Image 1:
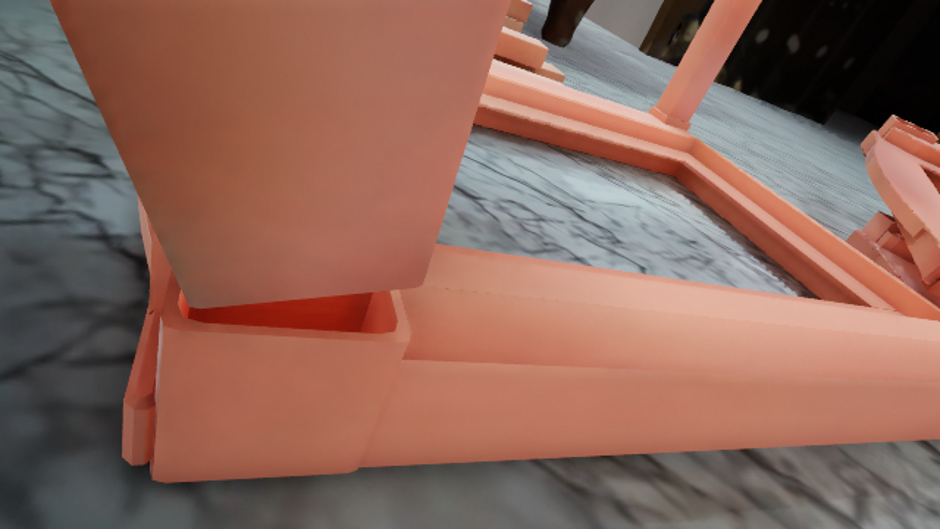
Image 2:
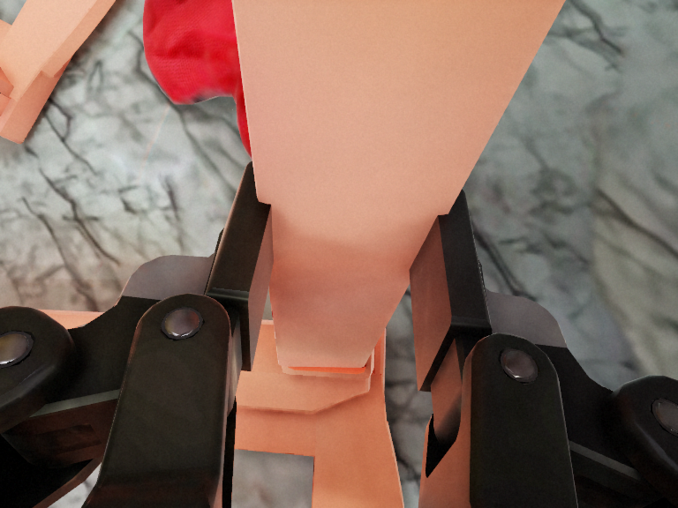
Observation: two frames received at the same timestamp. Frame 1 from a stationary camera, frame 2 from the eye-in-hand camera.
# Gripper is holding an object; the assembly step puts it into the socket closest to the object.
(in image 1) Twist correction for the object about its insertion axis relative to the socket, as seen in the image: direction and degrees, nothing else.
clockwise 4°

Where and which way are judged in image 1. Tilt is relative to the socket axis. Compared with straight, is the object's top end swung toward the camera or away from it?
The top end is swung toward the camera.

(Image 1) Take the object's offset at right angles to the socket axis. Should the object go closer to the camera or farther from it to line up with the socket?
Farther

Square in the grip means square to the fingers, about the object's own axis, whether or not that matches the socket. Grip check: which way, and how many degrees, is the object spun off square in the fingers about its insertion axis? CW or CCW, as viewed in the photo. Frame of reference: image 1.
CCW 6°

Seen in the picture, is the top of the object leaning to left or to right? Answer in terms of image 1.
left
